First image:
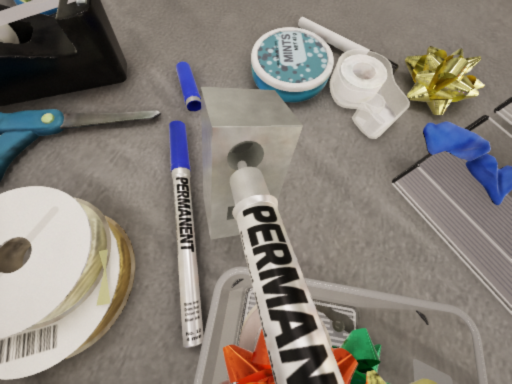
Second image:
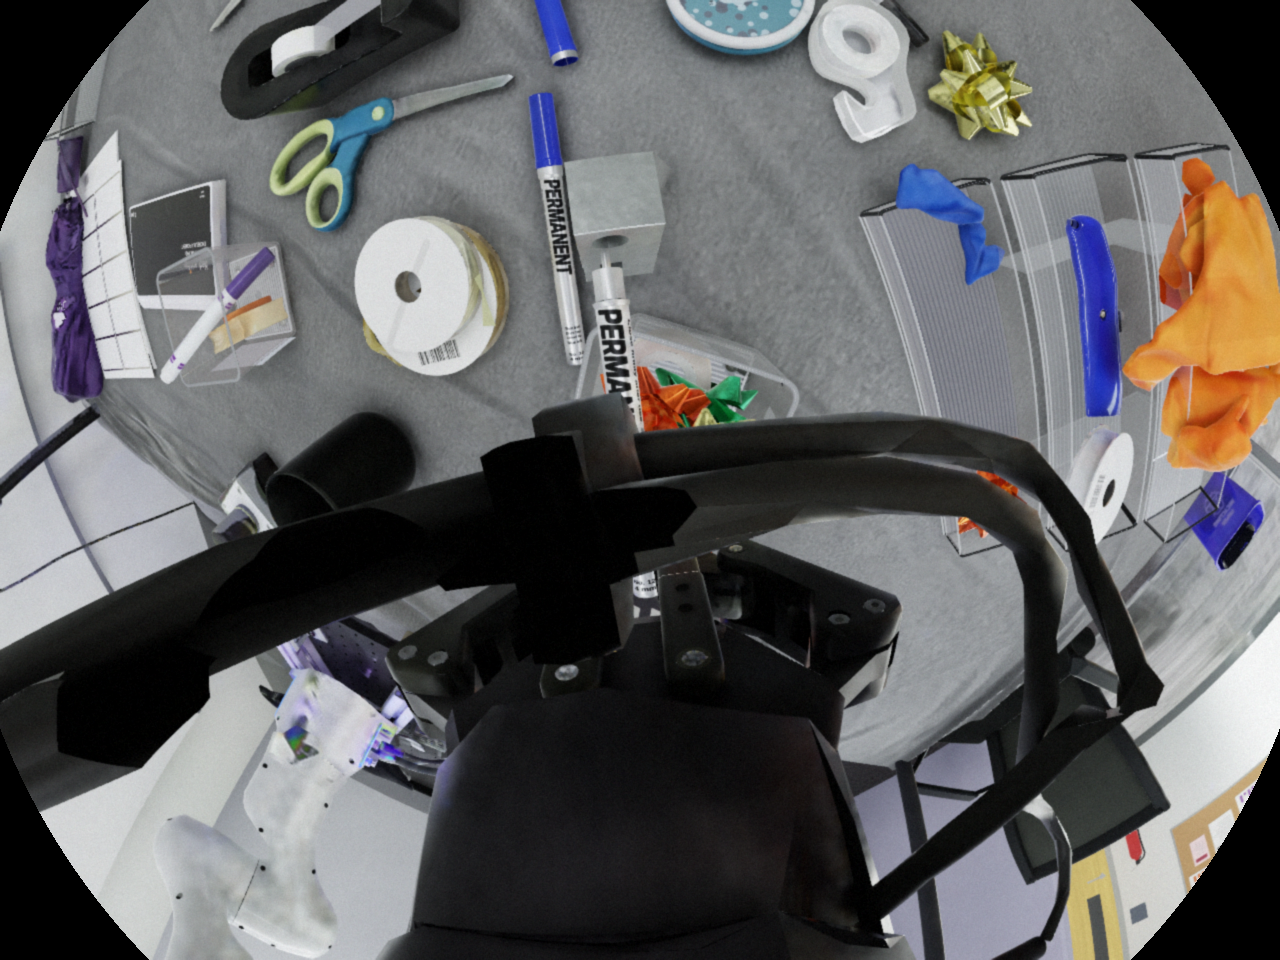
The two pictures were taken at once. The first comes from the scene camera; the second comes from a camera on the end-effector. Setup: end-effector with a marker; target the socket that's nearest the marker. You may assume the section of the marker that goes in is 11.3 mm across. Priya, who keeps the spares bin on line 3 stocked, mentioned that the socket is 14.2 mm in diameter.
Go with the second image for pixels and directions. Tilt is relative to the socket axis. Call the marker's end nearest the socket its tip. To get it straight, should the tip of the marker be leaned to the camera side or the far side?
Lean it 4° to the far side.
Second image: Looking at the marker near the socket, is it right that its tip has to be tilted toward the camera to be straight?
No
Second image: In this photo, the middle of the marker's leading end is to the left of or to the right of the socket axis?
left
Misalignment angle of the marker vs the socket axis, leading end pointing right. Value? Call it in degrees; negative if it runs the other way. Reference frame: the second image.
1
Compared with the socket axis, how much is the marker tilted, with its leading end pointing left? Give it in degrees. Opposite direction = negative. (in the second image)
-1
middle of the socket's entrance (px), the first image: (245, 157)
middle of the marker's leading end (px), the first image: (241, 162)
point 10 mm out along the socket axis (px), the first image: (253, 174)
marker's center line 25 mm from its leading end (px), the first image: (258, 220)
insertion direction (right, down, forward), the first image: [-0.28, -0.72, 0.64]
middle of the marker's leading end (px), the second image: (604, 249)
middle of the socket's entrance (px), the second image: (610, 242)
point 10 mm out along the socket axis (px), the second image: (613, 266)
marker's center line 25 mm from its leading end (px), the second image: (612, 313)
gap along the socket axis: 2.9 mm
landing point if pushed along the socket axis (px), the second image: (603, 242)
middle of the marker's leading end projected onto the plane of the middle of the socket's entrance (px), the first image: (239, 157)
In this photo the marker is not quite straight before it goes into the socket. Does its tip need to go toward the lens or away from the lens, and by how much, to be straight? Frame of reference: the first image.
Away from the lens, 3°
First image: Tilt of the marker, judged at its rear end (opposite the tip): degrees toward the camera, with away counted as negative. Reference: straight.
-3°
